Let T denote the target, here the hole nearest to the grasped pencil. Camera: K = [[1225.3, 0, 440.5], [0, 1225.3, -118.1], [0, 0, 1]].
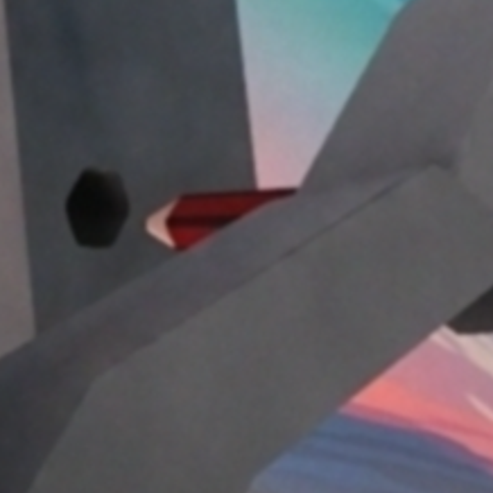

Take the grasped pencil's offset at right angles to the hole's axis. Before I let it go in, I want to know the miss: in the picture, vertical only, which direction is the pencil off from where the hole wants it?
Down
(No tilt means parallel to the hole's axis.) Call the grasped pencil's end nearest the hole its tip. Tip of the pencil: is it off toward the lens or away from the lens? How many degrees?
Away from the lens, 27°
